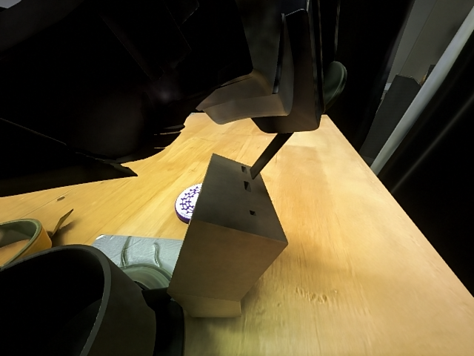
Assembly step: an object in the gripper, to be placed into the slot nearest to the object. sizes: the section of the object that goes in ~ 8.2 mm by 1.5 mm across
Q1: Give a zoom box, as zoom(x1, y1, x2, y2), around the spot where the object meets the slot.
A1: zoom(210, 80, 330, 200)
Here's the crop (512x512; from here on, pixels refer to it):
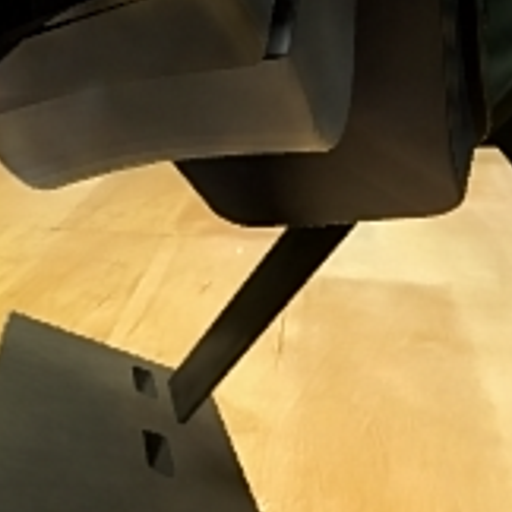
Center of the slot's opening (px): x=158, y=452
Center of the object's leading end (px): x=173, y=404
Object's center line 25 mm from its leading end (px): x=300, y=243
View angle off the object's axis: 57.8 degrees
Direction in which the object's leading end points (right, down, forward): [-0.47, 0.65, 0.59]
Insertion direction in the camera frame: [-0.37, 0.82, 0.44]
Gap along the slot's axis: 7.3 mm
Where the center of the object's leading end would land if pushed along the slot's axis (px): x=150, y=449

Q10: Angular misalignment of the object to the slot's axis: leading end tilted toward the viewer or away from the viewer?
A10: Away

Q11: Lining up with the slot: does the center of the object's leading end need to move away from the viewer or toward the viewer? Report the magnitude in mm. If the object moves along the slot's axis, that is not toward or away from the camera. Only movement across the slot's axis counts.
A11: Away, 0.4 mm

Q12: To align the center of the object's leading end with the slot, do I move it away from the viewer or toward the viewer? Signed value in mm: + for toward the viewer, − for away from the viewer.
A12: -0.4

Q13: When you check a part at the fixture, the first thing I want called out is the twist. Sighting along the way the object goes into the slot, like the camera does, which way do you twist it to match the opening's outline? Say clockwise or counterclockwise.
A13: clockwise

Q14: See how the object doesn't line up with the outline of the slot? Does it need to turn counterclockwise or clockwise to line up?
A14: clockwise

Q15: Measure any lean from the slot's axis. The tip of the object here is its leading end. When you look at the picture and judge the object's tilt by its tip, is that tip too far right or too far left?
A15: The tip is too far left.

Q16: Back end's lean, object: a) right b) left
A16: a

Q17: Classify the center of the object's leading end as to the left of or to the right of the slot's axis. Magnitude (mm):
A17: Left, 1.1 mm
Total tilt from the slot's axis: 14.2 degrees
